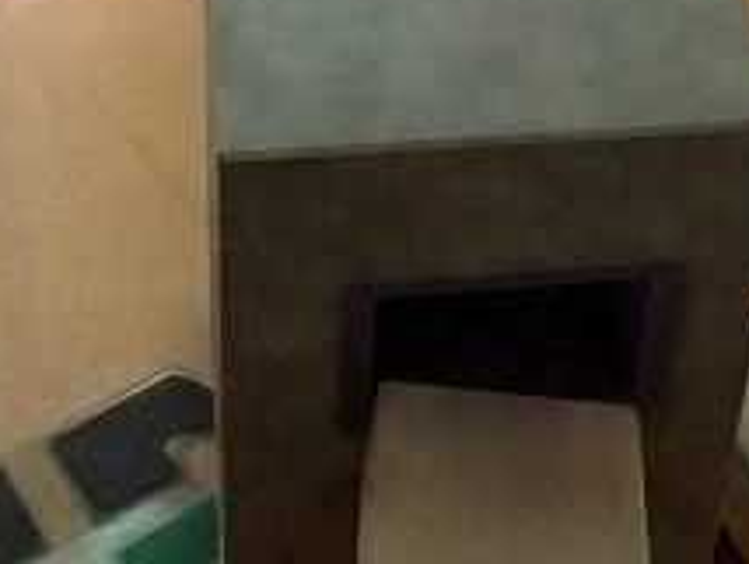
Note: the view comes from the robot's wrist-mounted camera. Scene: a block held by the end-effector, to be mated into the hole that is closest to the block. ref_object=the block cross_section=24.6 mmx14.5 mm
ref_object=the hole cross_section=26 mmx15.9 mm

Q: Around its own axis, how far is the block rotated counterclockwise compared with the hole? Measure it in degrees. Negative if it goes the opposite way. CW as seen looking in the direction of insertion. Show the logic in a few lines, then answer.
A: Across its leading end, its midline runs from (370, 426) to (624, 452)
Matched to the hole, that would run from (369, 433) to (626, 445)
So it's rolled about 5° clockwise
=> -5
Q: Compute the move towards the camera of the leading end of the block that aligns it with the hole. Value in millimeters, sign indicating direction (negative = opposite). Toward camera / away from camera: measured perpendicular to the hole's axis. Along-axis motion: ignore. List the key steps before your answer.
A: Leading end at (498, 439), hole at (509, 346)
Gap along the axis ≈ 3.6 mm
Pushed straight in, it lands at (492, 408)
Its miss has a component of 56.9 px away from the camera
Scale that way ≈ 6.92 px/mm
Offset = 56.9 / 6.92 = 8.2 mm
=> 8.2
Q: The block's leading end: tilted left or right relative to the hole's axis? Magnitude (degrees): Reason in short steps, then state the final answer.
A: Leading end at (498, 439)
10 mm back along its center line: (498, 532)
If it were straight, that would be at (516, 531)
The difference has a component of 17.3 px left
At about 11.01 px/mm, that's 17.3 / 11.01 = 1.6 mm
Its tail end leans asin(1.6 / 10) = 9° that way, so its leading end points right
=> 9° right
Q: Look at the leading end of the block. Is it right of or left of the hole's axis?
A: Left
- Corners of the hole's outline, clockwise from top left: (375, 297), (651, 277), (633, 392), (370, 414)
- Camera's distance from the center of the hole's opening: 18.6 cm
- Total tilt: 9°
